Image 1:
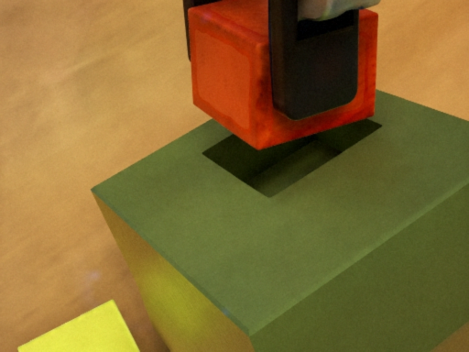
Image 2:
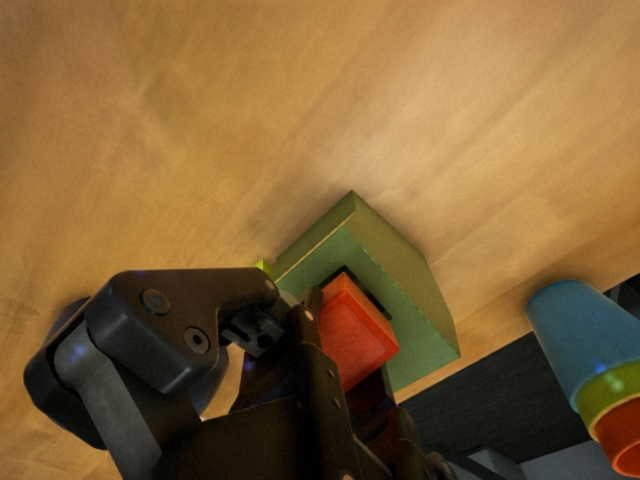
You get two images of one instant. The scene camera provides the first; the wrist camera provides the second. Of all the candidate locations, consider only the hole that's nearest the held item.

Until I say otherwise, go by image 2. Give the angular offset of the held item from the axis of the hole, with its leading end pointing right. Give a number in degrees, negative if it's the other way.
-10
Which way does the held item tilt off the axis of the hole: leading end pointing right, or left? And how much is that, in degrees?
Left, 10°
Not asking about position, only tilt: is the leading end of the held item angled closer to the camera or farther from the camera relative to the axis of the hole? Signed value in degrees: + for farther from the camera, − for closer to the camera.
+12
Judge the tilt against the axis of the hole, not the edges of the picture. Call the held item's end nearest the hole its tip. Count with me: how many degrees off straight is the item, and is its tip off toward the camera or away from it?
12 degrees, away from the camera.
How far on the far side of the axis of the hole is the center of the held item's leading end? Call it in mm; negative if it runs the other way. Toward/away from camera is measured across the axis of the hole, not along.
-0.3
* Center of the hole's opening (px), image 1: (287, 140)
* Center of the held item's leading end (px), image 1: (280, 110)
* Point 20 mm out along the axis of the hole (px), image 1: (268, 79)
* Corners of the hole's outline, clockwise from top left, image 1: (198, 154), (301, 92), (384, 125), (269, 198)
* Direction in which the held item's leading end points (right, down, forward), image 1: [0.04, 0.88, 0.47]
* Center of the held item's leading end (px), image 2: (339, 319)
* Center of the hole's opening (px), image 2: (342, 310)
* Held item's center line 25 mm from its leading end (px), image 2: (340, 342)
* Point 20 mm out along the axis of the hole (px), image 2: (333, 330)
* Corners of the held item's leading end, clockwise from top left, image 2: (289, 316), (343, 270), (390, 322), (335, 365)
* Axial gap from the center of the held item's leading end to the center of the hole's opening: 9.7 mm
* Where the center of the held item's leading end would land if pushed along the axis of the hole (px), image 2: (343, 310)
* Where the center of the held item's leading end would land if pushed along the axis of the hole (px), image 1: (289, 139)
